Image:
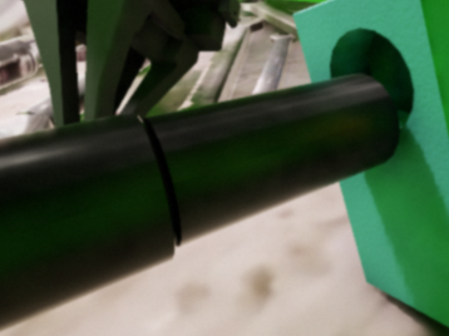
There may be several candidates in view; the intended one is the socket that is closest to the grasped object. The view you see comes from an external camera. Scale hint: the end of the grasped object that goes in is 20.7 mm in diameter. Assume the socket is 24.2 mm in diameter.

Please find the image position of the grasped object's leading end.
(365, 119)

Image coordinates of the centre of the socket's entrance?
(367, 83)

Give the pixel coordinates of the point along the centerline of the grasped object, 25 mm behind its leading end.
(268, 148)

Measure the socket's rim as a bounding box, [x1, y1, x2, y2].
[330, 28, 413, 135]

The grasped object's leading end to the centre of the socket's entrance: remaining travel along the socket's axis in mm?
2.0 mm

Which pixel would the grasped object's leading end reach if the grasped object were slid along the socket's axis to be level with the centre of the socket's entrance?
(371, 116)

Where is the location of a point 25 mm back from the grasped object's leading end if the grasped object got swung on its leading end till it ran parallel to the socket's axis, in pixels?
(273, 164)

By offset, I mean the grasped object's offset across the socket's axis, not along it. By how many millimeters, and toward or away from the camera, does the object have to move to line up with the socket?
3.2 mm toward the camera.

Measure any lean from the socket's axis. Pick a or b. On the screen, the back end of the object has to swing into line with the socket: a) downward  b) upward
a

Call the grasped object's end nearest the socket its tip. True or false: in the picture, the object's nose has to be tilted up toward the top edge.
True

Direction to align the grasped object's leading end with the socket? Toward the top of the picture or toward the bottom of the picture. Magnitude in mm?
up, 7.0 mm

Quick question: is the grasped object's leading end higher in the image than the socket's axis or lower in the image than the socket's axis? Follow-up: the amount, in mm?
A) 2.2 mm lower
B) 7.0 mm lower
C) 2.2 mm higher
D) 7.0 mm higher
B
